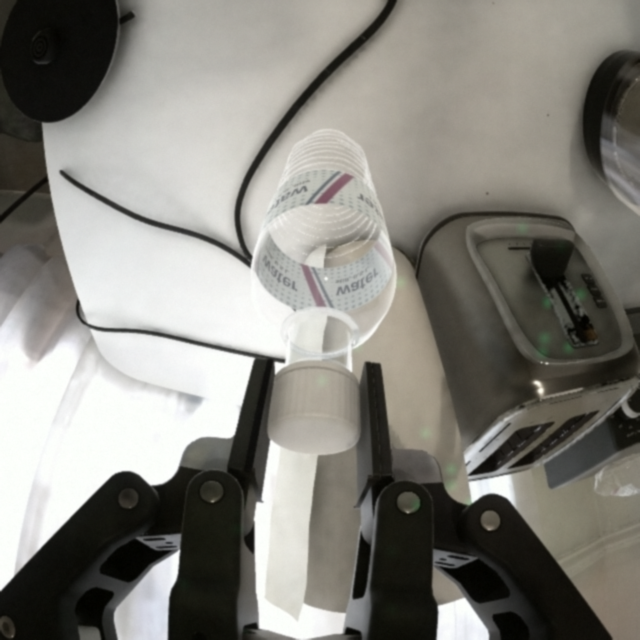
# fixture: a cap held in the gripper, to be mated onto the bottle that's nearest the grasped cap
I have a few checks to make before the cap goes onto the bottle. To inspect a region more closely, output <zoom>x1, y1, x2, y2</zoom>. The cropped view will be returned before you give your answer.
<zoom>240, 330, 370, 460</zoom>
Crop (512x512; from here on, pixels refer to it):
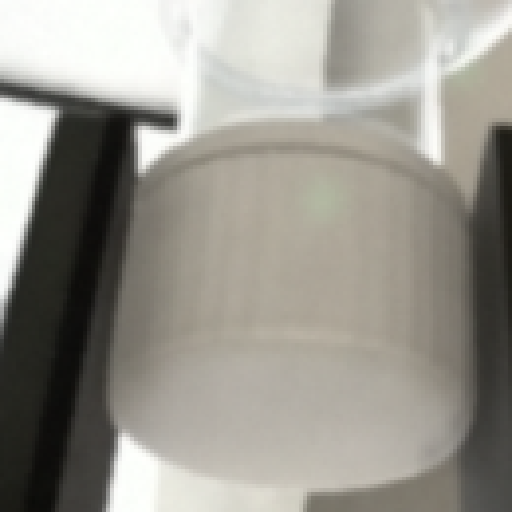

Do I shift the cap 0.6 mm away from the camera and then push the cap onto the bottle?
Not yet. Swing the cap's tail end 6° away from the camera, pivoting on its leading end. Then make that move, and guide it straight on.
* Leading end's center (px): [298, 227]
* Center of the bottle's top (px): [305, 182]
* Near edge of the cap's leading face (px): [303, 118]
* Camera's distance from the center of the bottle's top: 10.3 cm
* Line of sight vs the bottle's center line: 59°
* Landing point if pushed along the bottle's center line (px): [301, 178]
